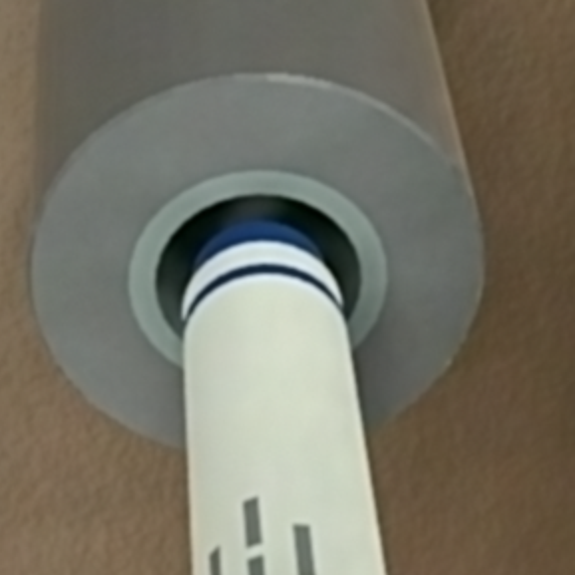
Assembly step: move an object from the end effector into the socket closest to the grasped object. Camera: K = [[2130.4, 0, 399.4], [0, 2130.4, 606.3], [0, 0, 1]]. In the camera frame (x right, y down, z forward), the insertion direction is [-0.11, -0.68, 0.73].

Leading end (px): (258,276)
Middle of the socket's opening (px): (258,283)
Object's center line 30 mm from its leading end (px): (280,495)
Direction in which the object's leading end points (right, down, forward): [-0.10, -0.67, 0.74]
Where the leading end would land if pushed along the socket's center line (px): (257,259)
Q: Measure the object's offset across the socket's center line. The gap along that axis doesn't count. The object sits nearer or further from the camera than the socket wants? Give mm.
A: Nearer, 2.5 mm.
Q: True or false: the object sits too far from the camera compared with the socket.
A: False
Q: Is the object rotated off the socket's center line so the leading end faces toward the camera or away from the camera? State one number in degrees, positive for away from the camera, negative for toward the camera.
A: +1
